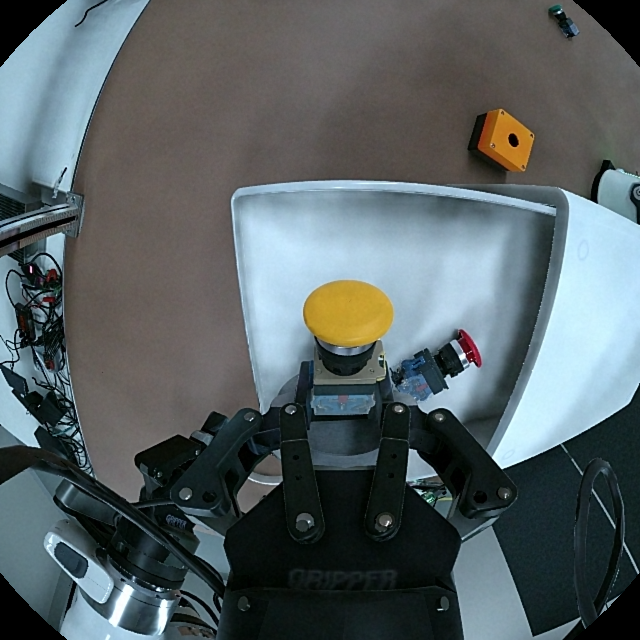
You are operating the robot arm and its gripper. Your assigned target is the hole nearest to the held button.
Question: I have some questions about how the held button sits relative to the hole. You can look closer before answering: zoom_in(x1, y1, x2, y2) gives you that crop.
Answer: zoom_in(220, 220, 480, 480)
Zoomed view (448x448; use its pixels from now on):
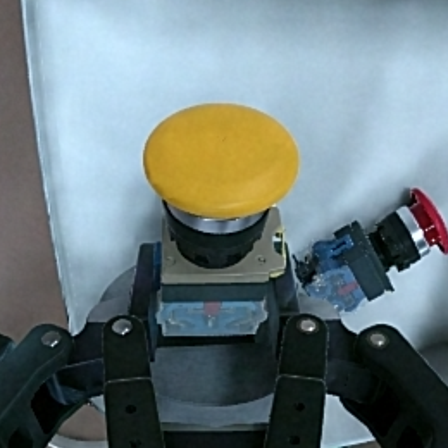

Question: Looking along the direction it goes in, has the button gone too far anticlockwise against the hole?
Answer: No

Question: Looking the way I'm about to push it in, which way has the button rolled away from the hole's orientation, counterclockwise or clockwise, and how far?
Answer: Clockwise, 4°.

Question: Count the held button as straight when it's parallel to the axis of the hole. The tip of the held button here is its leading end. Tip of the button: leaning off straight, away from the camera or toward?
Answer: Away

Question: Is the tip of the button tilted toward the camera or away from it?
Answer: away

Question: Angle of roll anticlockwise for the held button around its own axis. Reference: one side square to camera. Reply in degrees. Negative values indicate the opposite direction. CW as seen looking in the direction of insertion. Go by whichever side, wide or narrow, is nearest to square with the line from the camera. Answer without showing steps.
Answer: 6
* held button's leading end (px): (207, 304)
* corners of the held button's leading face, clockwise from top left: (164, 272), (247, 271), (254, 337), (163, 339)
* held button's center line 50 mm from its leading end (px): (215, 218)
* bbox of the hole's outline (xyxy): [152, 284, 269, 347]
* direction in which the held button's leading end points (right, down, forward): [0.02, 0.71, 0.71]
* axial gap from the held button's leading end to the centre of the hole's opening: 4.6 mm
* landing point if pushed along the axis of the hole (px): (207, 313)
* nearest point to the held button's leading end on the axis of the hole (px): (208, 305)
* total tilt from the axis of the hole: 18°
